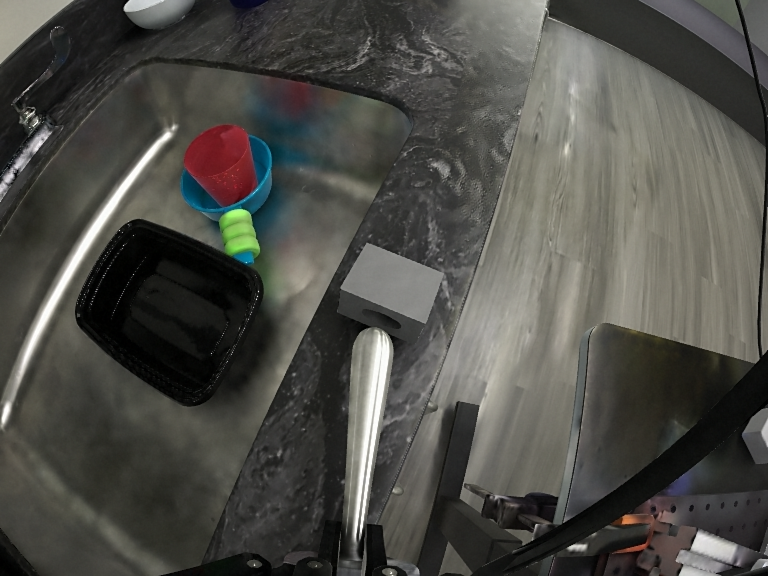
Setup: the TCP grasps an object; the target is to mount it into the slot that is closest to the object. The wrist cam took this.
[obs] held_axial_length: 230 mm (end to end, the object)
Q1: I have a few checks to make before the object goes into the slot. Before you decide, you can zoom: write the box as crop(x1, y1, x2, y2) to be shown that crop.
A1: crop(260, 270, 470, 480)
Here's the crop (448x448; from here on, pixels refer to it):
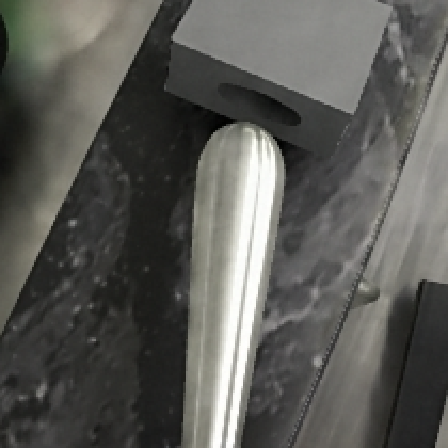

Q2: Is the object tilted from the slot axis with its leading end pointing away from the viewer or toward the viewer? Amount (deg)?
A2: Toward, 5°

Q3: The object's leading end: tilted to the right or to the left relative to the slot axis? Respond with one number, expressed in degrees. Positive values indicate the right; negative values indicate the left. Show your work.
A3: Leading end at (246, 122)
50 mm back along its center line: (224, 330)
If it were straight, that would be at (160, 306)
The difference has a component of 68.5 px to the right
At about 4.73 px/mm, that's 68.5 / 4.73 = 14.5 mm
Its back end leans asin(14.5 / 50) = 17° that way, so its leading end points to the left
Answer: -17

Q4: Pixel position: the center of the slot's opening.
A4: (259, 104)

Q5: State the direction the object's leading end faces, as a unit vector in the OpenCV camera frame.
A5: [0.09, -0.85, 0.52]

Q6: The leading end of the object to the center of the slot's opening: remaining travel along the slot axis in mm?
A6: 7.5 mm

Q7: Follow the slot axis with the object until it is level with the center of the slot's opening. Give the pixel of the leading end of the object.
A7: (257, 98)

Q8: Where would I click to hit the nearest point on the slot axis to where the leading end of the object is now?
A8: (248, 128)
